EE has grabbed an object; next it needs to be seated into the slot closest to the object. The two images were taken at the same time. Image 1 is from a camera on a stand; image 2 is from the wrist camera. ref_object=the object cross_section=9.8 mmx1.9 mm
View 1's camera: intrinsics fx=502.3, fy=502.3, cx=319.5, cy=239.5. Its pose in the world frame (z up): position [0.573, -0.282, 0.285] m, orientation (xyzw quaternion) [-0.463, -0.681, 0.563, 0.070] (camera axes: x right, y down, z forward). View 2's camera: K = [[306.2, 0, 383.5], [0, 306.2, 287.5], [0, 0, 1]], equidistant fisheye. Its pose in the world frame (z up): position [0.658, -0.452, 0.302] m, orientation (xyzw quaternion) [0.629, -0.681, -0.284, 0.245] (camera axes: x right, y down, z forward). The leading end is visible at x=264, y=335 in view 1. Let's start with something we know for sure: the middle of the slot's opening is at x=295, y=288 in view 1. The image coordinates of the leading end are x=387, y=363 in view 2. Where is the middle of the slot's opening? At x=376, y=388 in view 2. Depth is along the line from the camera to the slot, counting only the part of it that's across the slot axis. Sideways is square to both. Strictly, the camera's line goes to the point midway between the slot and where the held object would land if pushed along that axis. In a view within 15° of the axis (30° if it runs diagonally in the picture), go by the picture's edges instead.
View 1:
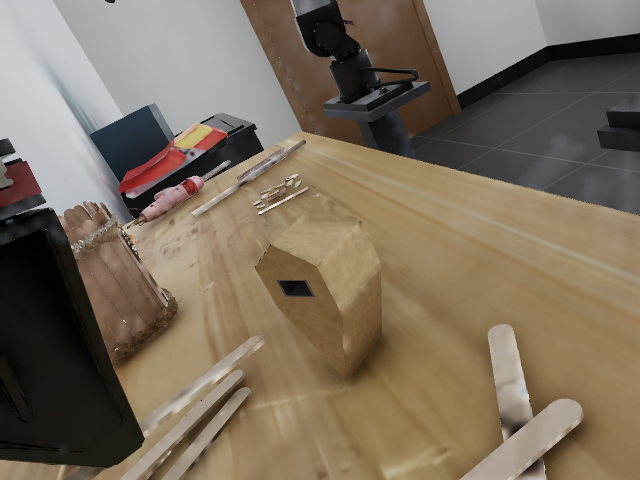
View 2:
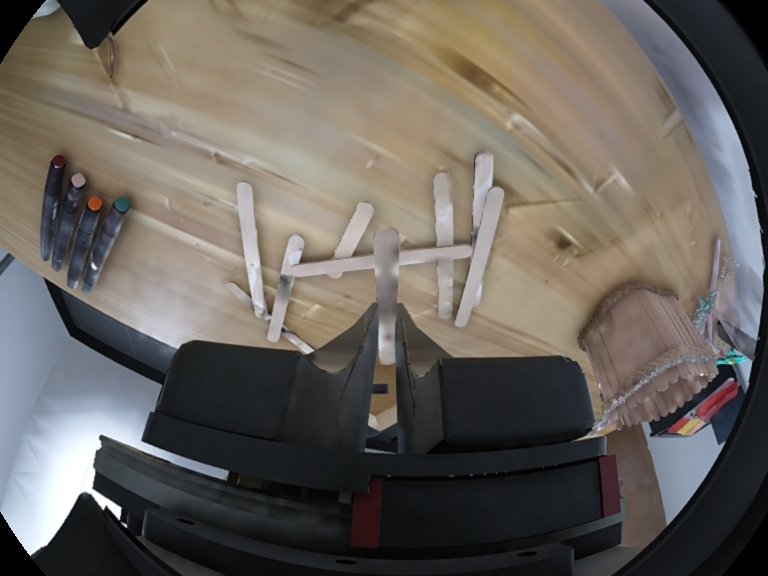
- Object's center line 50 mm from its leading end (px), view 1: x=152, y=421
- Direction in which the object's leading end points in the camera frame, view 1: [0.66, -0.45, 0.60]
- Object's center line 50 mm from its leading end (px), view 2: x=386, y=323
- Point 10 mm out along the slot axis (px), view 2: x=374, y=382
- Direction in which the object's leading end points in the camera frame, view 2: [0.01, 0.63, 0.78]
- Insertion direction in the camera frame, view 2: [0.09, 0.72, 0.69]
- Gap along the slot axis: 17 mm
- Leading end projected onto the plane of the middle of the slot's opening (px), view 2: x=389, y=376
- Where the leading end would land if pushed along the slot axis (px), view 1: x=291, y=306

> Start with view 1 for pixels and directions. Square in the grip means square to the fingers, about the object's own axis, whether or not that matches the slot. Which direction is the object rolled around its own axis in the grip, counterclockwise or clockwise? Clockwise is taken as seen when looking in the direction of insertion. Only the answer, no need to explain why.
Counterclockwise

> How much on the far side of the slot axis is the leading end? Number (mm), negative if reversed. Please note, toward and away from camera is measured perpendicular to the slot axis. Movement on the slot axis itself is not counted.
12

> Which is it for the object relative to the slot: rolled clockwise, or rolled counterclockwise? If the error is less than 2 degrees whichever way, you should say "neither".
Counterclockwise

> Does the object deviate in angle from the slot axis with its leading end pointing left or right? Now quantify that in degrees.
Right, 8 degrees

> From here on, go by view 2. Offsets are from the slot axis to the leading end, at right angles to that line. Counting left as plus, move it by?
11 mm

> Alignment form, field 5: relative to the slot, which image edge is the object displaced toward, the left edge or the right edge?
Right edge
